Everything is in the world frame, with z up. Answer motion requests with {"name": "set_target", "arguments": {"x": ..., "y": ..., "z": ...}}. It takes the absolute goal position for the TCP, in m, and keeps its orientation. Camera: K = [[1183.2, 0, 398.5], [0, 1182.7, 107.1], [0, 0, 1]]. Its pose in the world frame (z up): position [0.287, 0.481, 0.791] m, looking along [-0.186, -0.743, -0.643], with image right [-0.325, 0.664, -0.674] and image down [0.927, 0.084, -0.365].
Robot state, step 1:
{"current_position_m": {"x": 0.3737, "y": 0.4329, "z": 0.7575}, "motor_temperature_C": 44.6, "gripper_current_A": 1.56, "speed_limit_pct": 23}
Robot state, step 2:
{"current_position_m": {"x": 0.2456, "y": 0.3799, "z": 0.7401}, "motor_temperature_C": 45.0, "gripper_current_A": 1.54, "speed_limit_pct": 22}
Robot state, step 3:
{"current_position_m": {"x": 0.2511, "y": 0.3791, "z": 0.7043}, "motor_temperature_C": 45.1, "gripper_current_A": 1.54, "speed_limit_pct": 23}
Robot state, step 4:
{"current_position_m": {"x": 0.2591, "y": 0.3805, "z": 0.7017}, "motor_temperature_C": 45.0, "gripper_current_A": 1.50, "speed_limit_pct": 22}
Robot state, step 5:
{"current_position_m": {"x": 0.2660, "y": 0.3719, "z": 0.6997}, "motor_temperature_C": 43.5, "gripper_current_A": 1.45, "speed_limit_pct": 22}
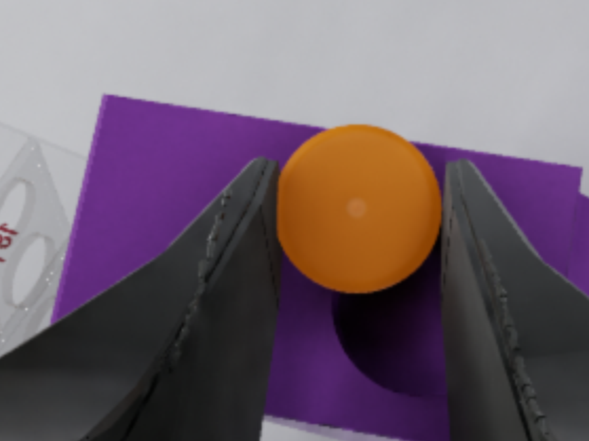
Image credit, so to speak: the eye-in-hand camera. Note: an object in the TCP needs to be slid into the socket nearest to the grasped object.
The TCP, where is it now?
{"x": 0.2660, "y": 0.3719, "z": 0.6997}
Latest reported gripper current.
1.45 A
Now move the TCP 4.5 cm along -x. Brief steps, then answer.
Now at {"x": 0.2660, "y": 0.3719, "z": 0.6997}
Move by {"x": -0.0450, "y": 0.0000, "z": 0.0000}
x: 0.2660 - 0.0450 = 0.2210
y: 0.3719 + 0.0000 = 0.3719
z: 0.6997 + 0.0000 = 0.6997
=> {"name": "set_target", "arguments": {"x": 0.2210, "y": 0.3719, "z": 0.6997}}
